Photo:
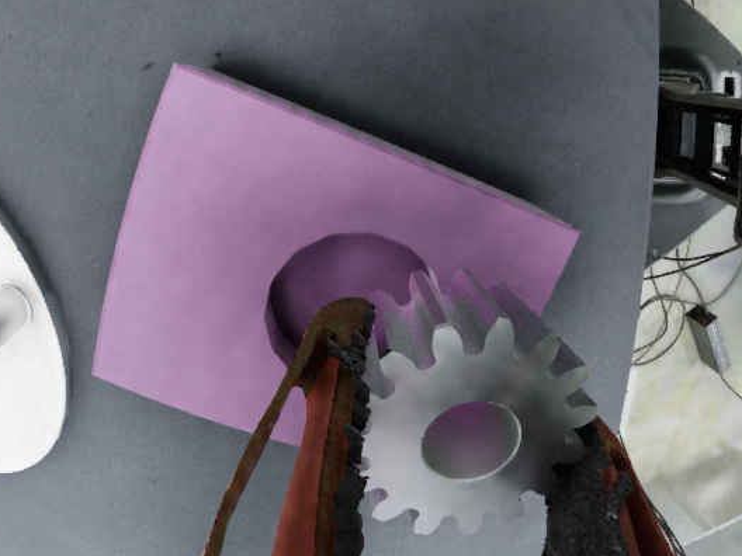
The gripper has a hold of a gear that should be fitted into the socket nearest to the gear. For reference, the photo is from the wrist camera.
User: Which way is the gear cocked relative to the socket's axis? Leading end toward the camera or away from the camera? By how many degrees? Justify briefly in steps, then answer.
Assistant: Leading end at [441, 369]
20 mm back along its center line: [464, 426]
If it were straight, that would be at [469, 430]
The difference has a component of 5.0 px toward the camera
At about 4.6 px/mm, that's 5.0 / 4.6 = 1.1 mm
Its rear end leans asin(1.1 / 20) = 3° that way, so its leading end points away from the camera
Final answer: Away, 3°

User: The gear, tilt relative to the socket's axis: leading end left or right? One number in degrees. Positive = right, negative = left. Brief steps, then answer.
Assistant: Leading end at [441, 369]
20 mm back along its center line: [464, 426]
If it were straight, that would be at [469, 430]
The difference has a component of 3.9 px left
At about 6.2 px/mm, that's 3.9 / 6.2 = 0.6 mm
Its rear end leans asin(0.6 / 20) = 2° that way, so its leading end points right
Final answer: 2

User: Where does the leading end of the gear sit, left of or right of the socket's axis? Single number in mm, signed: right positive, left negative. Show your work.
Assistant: Leading end at [441, 369], socket at [355, 319]
Gap along the axis ≈ 35.9 mm
Pushed straight in, it lands at [409, 299]
Its miss has a component of 57.7 px right
Scale that way ≈ 3.88 px/mm
Offset = 57.7 / 3.88 = 14.9 mm
Final answer: 14.9

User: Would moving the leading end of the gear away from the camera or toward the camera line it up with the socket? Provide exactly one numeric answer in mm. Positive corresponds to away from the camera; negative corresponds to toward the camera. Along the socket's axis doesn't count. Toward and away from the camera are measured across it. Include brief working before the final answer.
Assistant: Leading end at [441, 369], socket at [355, 319]
Gap along the axis ≈ 35.9 mm
Pushed straight in, it lands at [409, 299]
Its miss has a component of 4.6 px toward the camera
Scale that way ≈ 3.52 px/mm
Offset = 4.6 / 3.52 = 1.3 mm
Final answer: 1.3
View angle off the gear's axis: 30°
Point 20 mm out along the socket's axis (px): [362, 357]
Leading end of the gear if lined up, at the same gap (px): [369, 396]
